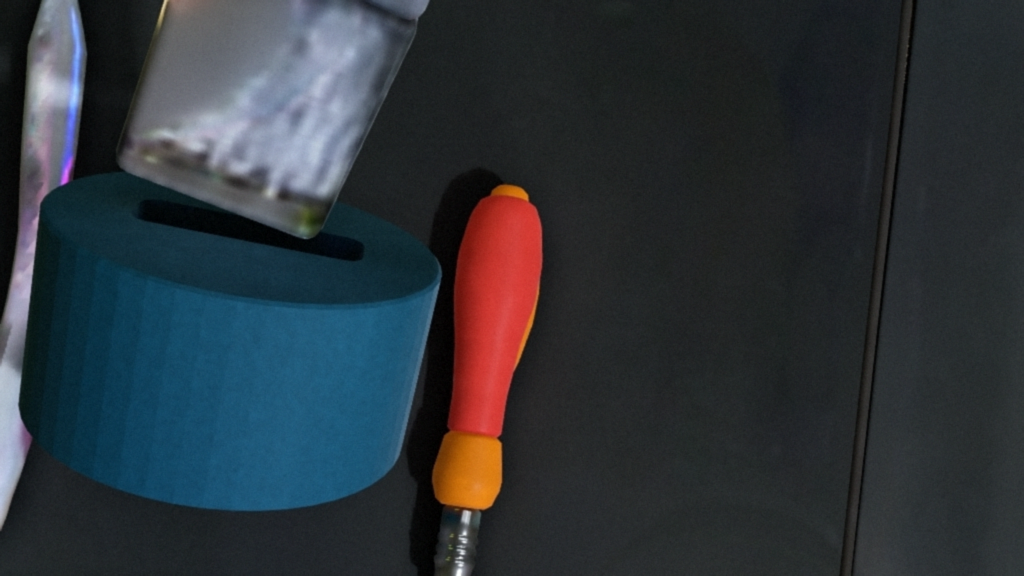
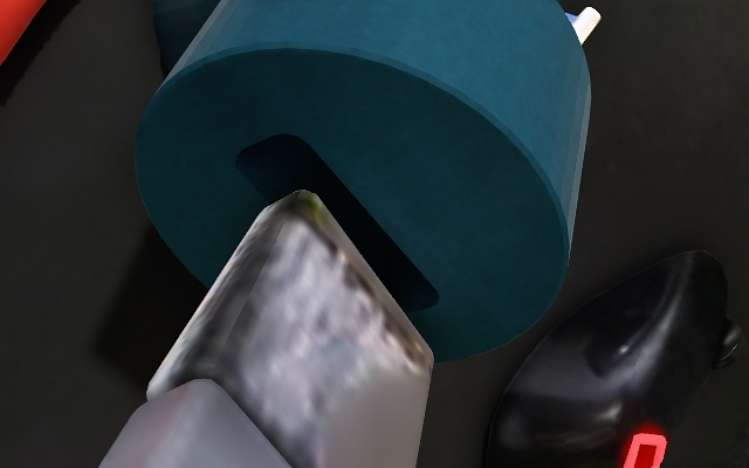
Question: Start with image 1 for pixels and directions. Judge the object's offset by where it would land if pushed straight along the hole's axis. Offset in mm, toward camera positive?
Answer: -2.0 mm
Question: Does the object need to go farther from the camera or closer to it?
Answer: Closer to the camera, by 2.0 mm.
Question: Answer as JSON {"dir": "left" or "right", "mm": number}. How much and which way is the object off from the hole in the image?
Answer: {"dir": "left", "mm": 6.7}
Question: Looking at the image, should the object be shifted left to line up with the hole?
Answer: No
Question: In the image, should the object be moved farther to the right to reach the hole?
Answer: Yes
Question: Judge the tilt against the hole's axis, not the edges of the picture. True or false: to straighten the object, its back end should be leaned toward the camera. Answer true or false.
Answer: false
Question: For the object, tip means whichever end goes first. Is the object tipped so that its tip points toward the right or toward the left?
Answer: Its tip points toward the left.
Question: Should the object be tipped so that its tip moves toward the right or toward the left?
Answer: Its tip should move toward the right.
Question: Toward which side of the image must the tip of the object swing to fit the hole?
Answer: Right
